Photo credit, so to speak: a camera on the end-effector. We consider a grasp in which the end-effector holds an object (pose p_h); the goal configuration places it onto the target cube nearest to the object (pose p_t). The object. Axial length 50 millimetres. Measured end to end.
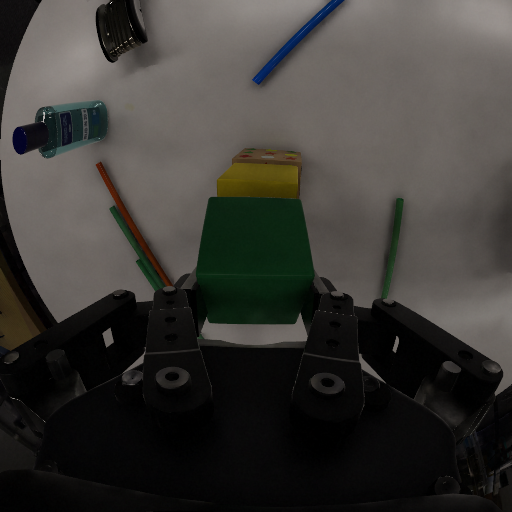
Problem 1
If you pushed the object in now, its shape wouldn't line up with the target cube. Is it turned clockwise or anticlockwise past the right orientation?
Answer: It's turned clockwise past it.

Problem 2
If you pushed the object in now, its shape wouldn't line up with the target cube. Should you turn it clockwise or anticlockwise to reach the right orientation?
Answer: Turn it anticlockwise.

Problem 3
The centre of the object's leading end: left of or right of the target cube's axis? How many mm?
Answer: 1 mm right

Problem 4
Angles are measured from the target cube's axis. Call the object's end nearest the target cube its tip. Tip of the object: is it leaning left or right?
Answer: Left.

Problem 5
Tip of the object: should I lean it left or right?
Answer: Right.

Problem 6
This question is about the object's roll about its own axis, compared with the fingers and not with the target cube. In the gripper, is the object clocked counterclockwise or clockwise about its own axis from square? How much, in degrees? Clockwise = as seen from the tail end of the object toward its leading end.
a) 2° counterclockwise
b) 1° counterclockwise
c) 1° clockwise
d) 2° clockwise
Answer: d

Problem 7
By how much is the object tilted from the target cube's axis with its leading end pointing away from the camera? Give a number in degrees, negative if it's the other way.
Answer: -17

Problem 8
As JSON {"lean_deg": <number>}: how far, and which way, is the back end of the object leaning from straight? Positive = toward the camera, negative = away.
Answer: {"lean_deg": -17}

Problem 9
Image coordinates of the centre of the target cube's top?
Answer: (255, 218)

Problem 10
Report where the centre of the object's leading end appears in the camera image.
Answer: (253, 227)

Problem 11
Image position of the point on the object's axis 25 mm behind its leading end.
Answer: (253, 262)

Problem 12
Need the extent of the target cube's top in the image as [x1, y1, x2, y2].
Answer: [215, 178, 298, 256]

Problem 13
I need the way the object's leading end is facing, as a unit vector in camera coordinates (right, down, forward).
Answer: [-0.01, -0.79, 0.62]

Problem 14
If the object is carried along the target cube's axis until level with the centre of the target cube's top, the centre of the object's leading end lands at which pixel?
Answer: (256, 219)

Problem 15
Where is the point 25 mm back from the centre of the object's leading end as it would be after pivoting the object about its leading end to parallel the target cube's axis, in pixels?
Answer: (246, 249)
